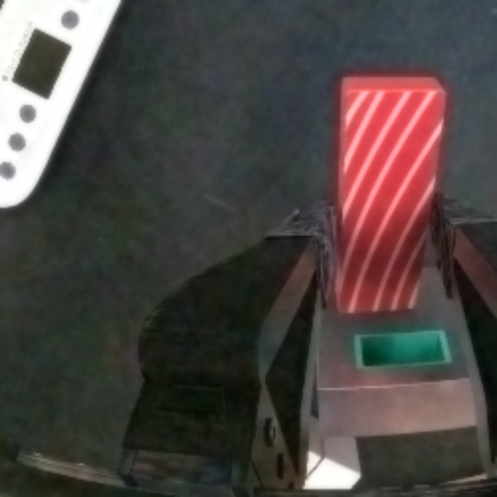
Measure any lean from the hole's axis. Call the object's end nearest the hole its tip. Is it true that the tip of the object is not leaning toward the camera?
No

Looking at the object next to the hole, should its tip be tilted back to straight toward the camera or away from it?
Its tip should be tilted back away from the camera.

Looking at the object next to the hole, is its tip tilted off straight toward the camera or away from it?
Its tip is tilted off toward the camera.

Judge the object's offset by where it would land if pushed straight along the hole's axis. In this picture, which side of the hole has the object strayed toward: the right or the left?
It has strayed toward the left.

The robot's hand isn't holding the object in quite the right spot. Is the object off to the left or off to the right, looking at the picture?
It's off to the left.

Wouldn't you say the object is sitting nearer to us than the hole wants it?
No

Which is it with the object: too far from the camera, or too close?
Too far from the camera, 8 mm.

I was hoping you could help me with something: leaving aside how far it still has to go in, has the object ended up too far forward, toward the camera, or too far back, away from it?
back
